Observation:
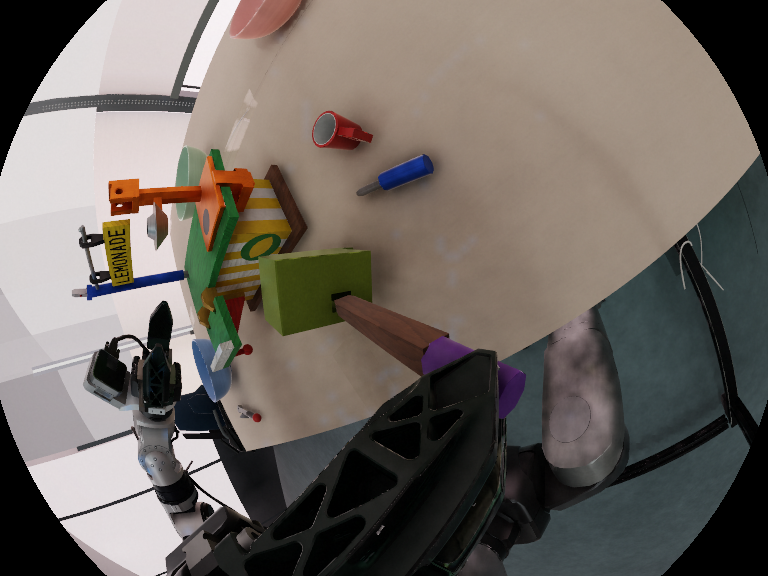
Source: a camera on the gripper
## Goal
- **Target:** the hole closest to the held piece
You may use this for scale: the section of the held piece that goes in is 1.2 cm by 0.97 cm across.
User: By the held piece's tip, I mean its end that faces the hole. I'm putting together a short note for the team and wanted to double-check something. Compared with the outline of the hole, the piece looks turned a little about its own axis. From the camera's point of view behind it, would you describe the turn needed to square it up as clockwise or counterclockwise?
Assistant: Clockwise

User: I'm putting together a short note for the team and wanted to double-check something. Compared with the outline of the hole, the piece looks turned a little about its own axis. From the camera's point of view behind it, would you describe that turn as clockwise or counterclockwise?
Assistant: Counterclockwise

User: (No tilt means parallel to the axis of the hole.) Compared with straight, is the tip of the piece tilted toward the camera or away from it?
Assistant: The tip is tilted 4° away from the camera.

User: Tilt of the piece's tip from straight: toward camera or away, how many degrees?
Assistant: Away, 4°

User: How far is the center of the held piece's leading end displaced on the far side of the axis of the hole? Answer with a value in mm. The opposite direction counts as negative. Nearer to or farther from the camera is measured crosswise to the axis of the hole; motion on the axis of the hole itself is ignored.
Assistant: -5.7

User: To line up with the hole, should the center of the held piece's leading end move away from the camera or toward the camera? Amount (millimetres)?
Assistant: Away, 5.7 mm

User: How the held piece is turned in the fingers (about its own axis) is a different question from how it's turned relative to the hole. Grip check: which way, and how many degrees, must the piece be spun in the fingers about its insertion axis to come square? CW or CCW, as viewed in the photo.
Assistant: CCW 14°

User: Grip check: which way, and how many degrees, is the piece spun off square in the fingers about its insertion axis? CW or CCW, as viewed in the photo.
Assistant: CW 14°

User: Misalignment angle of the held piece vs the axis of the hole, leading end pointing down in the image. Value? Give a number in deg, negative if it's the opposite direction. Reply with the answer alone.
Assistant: -5

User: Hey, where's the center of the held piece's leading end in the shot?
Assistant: (342, 303)

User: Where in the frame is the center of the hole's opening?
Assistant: (341, 301)

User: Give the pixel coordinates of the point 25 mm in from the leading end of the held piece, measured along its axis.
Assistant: (365, 316)

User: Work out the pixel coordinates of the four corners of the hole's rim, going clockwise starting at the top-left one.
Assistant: (331, 294), (350, 290), (351, 308), (332, 312)

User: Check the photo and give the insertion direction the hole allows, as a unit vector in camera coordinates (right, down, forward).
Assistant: [-0.63, -0.15, 0.76]

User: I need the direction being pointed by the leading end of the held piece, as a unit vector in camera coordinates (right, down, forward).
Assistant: [-0.55, -0.20, 0.81]

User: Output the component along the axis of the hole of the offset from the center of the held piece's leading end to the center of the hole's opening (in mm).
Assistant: 10.1 mm

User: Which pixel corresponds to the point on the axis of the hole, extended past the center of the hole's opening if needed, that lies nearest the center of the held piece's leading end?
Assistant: (350, 305)

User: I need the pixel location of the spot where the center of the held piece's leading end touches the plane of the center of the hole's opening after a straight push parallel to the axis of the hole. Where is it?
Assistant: (333, 299)
